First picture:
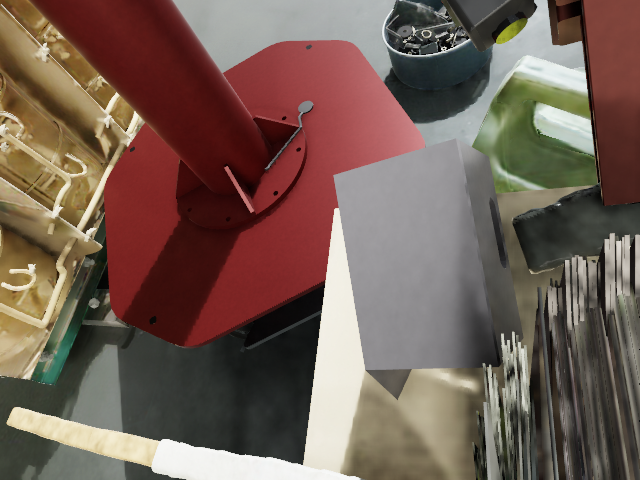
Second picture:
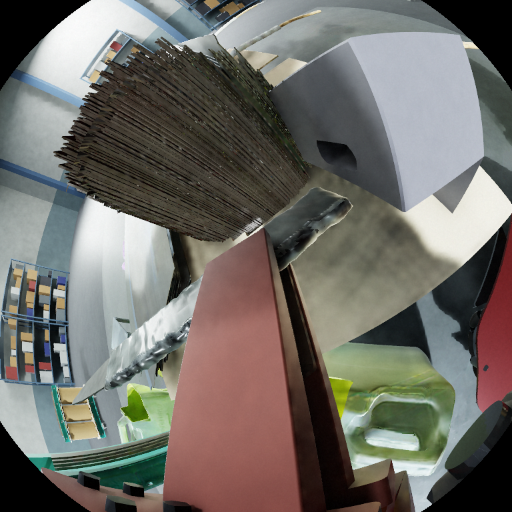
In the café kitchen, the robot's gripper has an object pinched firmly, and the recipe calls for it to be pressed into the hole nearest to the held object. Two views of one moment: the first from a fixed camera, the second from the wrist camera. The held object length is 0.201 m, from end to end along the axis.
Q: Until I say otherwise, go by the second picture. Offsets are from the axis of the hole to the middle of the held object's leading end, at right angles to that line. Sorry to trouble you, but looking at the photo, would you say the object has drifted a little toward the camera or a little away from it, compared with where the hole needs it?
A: away
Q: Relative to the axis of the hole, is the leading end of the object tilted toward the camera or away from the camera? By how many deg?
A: away, 7.1°
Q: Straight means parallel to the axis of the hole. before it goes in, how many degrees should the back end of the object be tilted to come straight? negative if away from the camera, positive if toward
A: -7.1°
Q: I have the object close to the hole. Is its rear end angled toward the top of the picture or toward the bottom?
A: Bottom
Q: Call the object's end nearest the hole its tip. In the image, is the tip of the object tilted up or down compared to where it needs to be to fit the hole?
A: up
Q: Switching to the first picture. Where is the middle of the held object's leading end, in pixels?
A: [520, 246]
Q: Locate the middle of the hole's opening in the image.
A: [497, 232]
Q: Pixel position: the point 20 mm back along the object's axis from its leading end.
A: [580, 226]
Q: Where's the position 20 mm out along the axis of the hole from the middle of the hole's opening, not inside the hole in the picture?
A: [565, 220]
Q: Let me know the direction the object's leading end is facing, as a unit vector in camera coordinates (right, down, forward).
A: [-0.82, 0.34, 0.47]
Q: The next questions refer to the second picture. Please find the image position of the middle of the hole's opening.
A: [335, 155]
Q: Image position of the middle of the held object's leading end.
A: [334, 195]
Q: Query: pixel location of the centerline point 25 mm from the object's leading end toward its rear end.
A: [281, 237]
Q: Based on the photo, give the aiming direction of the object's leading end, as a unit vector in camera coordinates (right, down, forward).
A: [0.79, -0.62, -0.06]
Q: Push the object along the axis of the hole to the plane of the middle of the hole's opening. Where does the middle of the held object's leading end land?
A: [342, 191]
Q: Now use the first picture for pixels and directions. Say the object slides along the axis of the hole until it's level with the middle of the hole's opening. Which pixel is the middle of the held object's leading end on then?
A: [510, 247]
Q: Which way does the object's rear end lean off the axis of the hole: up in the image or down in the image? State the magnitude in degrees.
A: up, 9.5°
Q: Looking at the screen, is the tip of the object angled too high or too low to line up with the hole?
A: Too low
